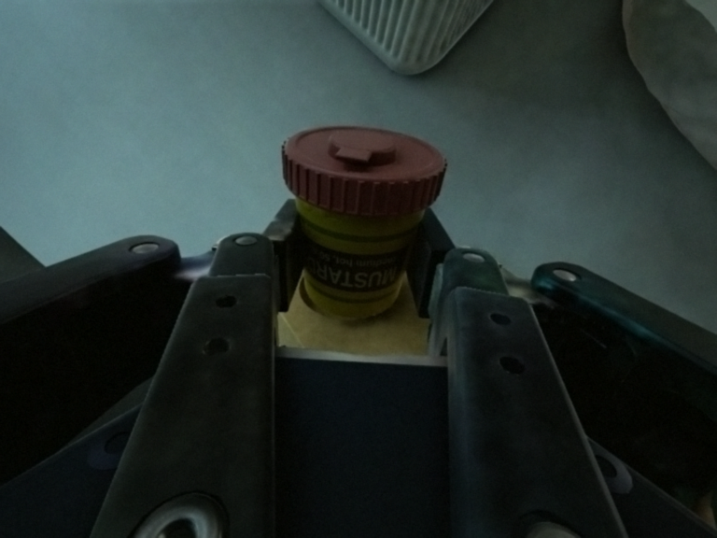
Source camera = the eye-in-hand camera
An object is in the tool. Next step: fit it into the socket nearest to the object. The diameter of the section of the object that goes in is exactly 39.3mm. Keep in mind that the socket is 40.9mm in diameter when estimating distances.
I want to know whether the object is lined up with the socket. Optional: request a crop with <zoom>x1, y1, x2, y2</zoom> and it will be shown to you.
<zoom>160, 80, 500, 420</zoom>
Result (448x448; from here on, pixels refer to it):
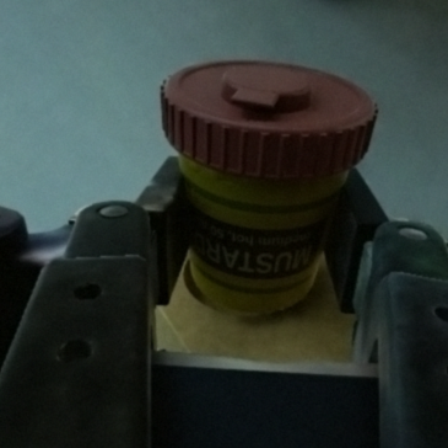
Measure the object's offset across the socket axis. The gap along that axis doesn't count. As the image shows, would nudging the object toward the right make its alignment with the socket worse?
Yes
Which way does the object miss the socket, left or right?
right
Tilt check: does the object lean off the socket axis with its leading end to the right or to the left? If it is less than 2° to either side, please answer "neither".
neither
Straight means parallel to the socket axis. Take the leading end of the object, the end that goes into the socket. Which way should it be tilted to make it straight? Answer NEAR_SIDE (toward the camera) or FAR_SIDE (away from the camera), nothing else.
NEAR_SIDE
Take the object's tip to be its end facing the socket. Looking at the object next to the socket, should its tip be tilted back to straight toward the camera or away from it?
Its tip should be tilted back toward the camera.
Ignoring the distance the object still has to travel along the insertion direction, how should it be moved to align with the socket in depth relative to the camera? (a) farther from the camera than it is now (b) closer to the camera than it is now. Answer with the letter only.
a
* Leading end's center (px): (253, 269)
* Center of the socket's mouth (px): (246, 271)
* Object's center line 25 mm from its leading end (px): (259, 199)
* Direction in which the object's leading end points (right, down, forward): [-0.09, 0.78, 0.62]
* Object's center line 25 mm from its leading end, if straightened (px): (258, 197)
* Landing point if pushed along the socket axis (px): (251, 284)
